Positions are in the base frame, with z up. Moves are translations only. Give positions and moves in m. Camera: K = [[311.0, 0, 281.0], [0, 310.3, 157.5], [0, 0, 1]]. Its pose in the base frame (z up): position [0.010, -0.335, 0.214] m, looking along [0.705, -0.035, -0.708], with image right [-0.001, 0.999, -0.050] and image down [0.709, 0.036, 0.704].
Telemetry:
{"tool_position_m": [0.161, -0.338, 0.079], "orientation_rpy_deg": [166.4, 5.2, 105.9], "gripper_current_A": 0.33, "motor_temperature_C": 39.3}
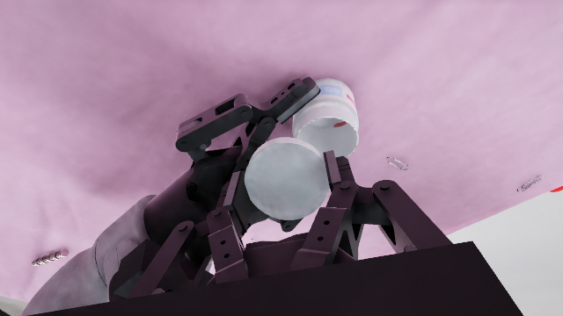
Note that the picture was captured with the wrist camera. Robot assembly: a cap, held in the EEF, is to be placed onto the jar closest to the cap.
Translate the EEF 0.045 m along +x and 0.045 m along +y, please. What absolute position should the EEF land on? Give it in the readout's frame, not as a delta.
[0.206, -0.293, 0.079]
